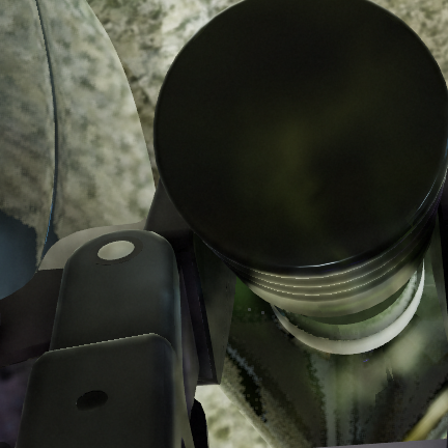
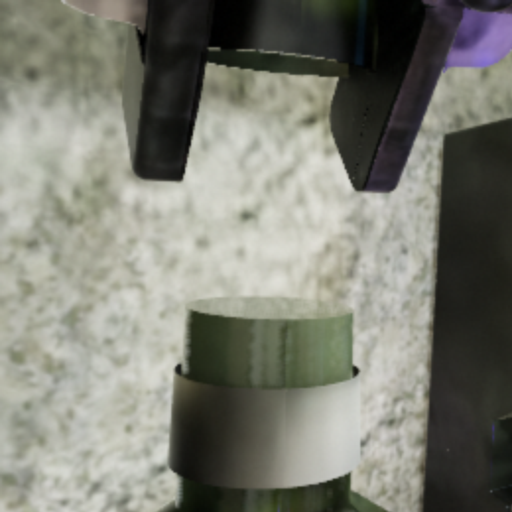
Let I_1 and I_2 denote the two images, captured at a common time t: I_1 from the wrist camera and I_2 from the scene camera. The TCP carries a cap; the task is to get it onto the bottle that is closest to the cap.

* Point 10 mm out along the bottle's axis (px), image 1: [335, 232]
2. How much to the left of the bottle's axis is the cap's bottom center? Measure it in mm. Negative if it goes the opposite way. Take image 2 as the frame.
0
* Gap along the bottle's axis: 39 mm
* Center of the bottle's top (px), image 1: [337, 244]
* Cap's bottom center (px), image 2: [279, 64]
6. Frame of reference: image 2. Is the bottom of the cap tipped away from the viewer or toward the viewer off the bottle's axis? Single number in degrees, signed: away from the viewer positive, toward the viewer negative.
+1.4
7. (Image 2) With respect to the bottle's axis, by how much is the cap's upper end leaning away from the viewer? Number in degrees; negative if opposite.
-1.4
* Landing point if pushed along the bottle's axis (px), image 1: [335, 256]
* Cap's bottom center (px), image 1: [323, 202]
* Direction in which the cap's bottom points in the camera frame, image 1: [0.12, 0.36, 0.93]
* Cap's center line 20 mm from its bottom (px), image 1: [312, 164]
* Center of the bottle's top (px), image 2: [271, 306]
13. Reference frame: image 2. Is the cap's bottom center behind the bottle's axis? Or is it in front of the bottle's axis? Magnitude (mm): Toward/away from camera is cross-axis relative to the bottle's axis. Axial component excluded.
In front, 2 mm
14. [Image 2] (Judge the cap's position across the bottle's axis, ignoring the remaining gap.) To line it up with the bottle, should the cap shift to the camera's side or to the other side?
the other side
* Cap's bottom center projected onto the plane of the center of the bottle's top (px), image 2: [271, 308]
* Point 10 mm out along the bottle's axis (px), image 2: [273, 247]
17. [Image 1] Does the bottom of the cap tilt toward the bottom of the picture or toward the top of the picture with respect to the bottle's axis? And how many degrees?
Up, 1.3°
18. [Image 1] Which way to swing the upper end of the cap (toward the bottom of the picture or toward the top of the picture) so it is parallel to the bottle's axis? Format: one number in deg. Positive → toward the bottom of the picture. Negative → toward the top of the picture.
-1.3
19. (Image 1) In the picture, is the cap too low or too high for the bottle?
It's too low in the picture.
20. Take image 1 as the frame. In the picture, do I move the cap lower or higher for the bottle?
Move it higher in the picture.
